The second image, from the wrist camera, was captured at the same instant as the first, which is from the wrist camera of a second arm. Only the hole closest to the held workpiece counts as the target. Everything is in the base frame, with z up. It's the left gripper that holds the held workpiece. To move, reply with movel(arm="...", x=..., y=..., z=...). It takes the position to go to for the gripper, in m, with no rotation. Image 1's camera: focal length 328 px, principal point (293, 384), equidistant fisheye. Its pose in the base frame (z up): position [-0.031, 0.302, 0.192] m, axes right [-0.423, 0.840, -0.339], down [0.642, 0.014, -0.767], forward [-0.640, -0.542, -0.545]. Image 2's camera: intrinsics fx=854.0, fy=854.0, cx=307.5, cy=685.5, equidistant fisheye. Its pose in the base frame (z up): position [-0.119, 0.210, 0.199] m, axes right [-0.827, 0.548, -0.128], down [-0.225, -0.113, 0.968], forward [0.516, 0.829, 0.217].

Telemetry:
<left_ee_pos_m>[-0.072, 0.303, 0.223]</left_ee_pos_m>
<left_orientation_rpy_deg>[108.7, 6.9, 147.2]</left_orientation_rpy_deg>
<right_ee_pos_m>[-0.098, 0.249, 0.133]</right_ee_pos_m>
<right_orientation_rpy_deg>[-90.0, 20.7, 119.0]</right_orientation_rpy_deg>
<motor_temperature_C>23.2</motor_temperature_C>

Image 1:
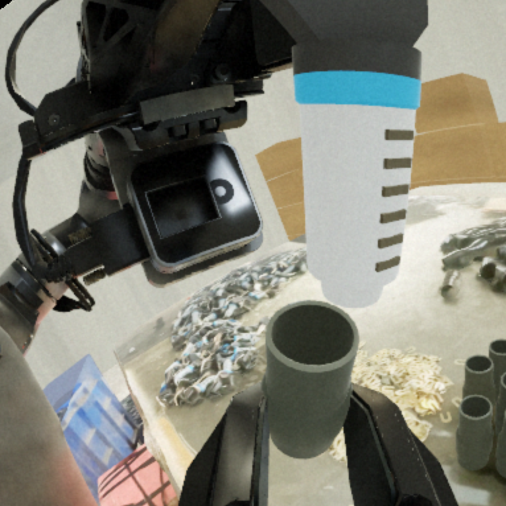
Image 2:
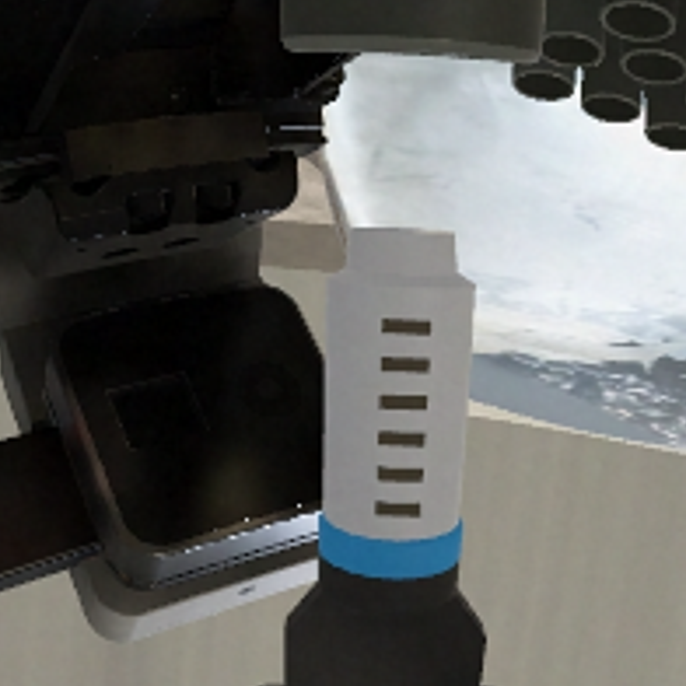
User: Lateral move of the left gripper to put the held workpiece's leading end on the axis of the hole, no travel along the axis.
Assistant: movel(arm="left", x=-0.076, y=0.297, z=0.227)
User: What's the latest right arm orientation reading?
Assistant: [-90.0, 20.7, 119.0]
